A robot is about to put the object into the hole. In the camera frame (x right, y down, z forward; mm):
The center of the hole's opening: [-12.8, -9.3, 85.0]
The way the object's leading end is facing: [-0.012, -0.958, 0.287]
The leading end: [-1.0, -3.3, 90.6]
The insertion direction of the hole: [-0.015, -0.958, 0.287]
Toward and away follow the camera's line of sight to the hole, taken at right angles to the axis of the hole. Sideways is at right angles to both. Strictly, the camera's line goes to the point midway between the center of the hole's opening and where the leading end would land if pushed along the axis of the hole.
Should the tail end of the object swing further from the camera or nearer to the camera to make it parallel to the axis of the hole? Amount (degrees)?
0 deg
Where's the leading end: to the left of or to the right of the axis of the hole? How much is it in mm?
right, 12.2 mm
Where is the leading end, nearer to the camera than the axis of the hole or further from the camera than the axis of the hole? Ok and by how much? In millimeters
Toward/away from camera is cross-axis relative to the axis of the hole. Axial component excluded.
further, 6.2 mm
